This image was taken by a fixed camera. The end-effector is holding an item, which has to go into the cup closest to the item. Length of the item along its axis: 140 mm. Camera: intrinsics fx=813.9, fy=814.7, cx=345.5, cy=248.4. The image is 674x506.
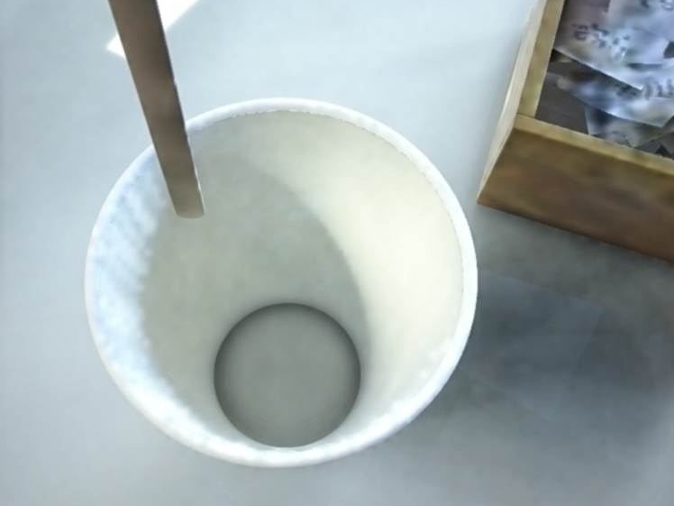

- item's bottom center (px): (191, 216)
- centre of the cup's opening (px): (284, 265)
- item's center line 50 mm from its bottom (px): (157, 90)
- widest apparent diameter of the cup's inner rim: 370 px
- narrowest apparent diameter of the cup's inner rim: 346 px
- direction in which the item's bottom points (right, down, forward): [-0.07, 0.37, 0.93]
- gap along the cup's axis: 6.1 mm
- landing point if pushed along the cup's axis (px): (194, 227)

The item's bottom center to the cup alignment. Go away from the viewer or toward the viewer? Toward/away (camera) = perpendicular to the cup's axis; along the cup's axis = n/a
toward

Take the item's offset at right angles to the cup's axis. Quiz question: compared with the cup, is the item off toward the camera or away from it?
Away from it

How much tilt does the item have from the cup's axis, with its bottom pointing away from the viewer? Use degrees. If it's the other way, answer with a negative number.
0.0

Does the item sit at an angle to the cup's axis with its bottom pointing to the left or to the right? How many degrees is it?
left, 0.4°

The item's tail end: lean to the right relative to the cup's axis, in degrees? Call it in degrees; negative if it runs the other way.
0.4
